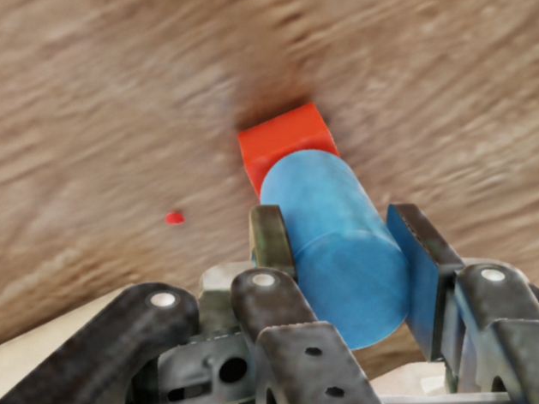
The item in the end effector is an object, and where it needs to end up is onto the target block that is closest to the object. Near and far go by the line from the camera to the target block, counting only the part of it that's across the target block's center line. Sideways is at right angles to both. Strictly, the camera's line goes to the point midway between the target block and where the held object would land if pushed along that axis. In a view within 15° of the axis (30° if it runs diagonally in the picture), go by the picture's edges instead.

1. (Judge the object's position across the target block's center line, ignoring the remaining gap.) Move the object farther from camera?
Yes

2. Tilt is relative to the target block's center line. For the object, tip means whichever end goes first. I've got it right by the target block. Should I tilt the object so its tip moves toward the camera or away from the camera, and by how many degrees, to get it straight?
Tip toward the camera, 5°

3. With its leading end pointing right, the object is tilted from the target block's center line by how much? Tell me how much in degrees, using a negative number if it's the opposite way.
0

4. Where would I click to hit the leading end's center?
(308, 195)

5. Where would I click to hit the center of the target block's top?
(319, 226)

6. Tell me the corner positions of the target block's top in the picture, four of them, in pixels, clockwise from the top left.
(243, 168), (330, 131), (389, 279), (310, 310)

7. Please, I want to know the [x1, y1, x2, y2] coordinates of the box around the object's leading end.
[259, 148, 357, 239]

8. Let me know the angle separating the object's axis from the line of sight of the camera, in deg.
23°

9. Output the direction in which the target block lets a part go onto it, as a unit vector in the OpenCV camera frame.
[-0.05, -0.41, 0.91]

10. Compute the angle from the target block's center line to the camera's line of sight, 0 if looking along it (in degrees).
31°

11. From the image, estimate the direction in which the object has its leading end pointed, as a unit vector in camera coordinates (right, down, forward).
[-0.01, -0.33, 0.94]

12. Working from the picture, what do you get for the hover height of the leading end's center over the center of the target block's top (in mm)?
6.2 mm

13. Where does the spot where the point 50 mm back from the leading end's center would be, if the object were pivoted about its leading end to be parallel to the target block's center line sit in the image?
(345, 289)

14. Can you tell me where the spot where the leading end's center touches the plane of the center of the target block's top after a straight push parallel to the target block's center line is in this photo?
(305, 186)
